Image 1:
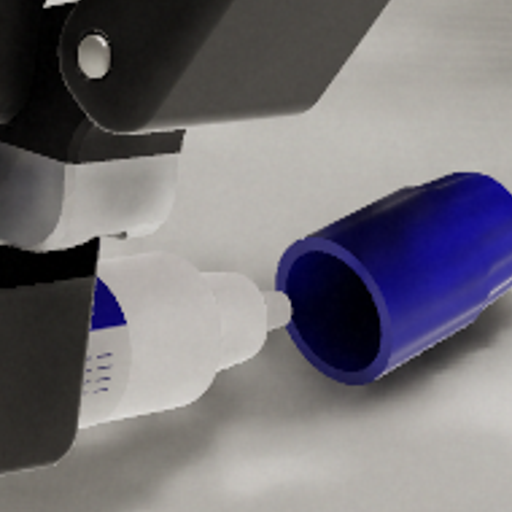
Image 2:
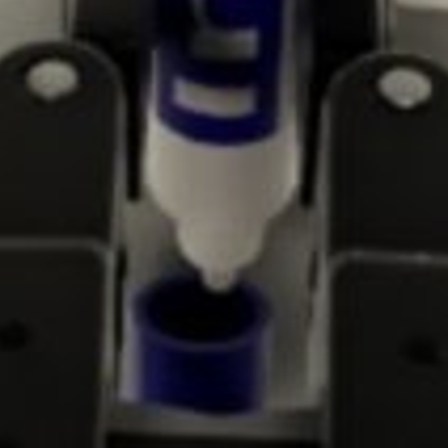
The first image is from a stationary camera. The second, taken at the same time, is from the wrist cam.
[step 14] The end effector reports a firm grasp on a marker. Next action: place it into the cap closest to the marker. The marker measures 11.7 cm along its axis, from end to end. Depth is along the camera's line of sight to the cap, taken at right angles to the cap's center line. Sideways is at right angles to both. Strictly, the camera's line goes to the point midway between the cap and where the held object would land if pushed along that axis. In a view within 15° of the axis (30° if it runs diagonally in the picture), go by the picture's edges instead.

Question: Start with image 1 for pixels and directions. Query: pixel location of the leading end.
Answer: (279, 308)
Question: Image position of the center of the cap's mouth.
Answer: (333, 311)
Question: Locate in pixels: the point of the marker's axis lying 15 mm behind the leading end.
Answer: (186, 325)
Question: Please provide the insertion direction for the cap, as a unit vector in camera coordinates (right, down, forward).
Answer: [0.64, -0.33, 0.70]
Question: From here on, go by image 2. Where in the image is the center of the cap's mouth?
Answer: (201, 309)
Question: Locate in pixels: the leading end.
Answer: (218, 278)
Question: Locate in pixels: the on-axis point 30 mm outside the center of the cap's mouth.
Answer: (208, 108)
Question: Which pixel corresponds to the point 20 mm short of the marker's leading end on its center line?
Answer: (222, 169)
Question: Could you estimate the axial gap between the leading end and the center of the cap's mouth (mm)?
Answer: 6.6
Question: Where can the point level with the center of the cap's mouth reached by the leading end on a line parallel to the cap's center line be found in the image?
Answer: (217, 321)
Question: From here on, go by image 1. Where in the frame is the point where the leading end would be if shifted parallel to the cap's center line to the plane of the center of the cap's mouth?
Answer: (319, 287)
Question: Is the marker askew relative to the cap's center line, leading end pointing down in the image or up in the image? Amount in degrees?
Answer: 13° down
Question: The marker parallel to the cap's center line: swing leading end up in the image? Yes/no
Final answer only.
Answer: yes
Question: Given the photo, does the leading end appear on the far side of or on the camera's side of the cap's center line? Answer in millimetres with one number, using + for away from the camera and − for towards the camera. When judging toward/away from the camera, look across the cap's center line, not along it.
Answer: 0.2
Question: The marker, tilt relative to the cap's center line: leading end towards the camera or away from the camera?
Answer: away
